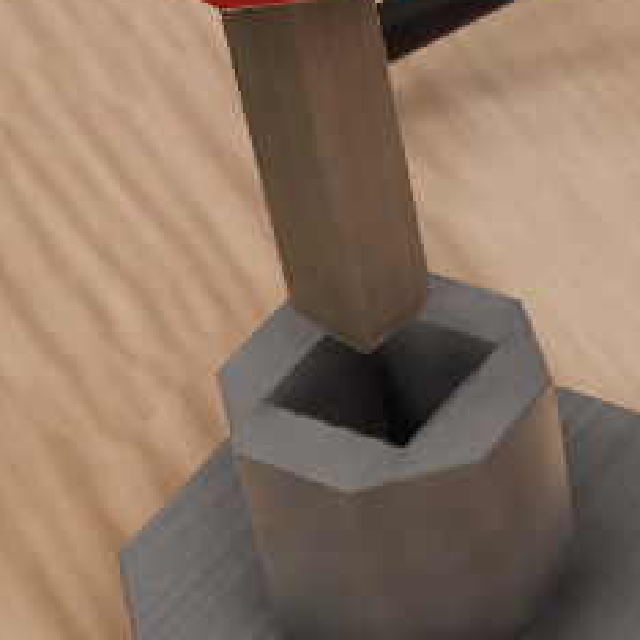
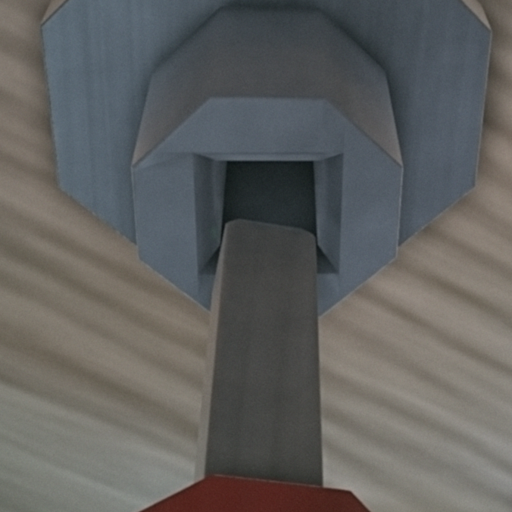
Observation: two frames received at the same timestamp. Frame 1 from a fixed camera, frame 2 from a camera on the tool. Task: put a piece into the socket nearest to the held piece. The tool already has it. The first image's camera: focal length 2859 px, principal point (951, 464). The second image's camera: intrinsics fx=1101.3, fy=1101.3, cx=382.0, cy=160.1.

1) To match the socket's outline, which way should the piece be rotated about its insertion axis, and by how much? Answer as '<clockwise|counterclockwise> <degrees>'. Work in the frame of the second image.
counterclockwise 11
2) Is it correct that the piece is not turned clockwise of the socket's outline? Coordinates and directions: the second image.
No
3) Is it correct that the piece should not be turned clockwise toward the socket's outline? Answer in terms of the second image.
Yes
